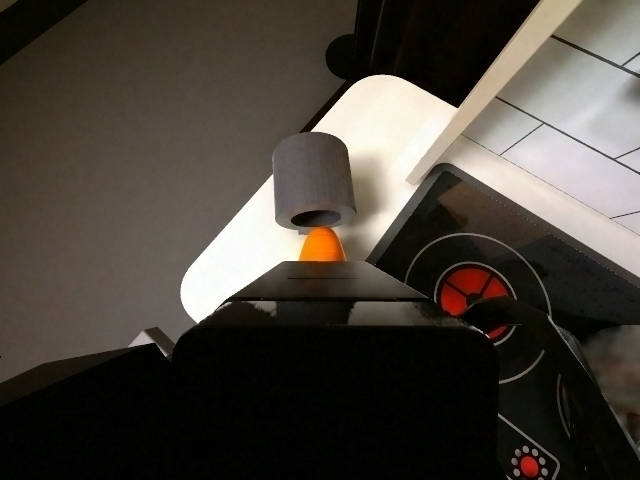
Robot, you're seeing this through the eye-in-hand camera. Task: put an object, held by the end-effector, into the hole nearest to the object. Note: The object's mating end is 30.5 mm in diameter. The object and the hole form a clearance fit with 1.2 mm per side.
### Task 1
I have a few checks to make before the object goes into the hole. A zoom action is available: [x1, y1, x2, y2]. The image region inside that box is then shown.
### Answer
[280, 200, 380, 300]
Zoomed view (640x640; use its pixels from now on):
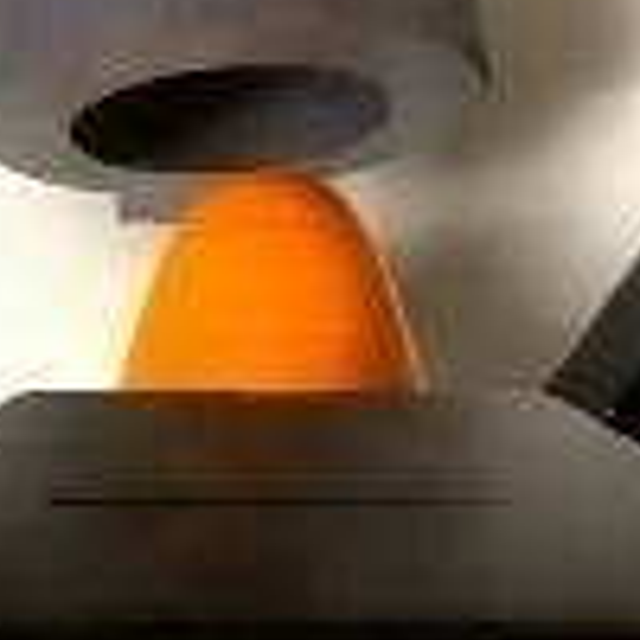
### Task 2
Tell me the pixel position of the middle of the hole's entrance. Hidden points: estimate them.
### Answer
[232, 125]
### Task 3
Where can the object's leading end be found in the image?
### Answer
[273, 174]
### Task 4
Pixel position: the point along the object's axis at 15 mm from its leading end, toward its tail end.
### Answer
[271, 320]
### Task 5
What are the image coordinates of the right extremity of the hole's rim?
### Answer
[395, 110]
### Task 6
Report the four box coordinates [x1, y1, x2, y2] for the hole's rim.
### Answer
[69, 64, 393, 173]
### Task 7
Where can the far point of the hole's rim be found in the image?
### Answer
[238, 171]
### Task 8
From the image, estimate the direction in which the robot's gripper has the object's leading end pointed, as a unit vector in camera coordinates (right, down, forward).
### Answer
[0.01, -0.98, 0.22]
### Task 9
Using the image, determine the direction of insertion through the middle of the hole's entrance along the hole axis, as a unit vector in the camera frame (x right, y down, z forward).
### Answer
[-0.09, -0.97, 0.22]
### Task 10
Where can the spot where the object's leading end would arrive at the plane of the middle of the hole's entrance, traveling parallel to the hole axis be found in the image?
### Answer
[268, 128]
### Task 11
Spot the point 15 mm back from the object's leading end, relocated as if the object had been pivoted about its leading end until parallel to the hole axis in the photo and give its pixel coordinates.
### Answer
[287, 320]
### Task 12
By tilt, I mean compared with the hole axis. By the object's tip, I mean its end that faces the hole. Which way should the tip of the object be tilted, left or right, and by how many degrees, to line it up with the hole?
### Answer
Left, 6 degrees
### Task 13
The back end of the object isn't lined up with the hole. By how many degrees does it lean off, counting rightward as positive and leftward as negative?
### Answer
-6°
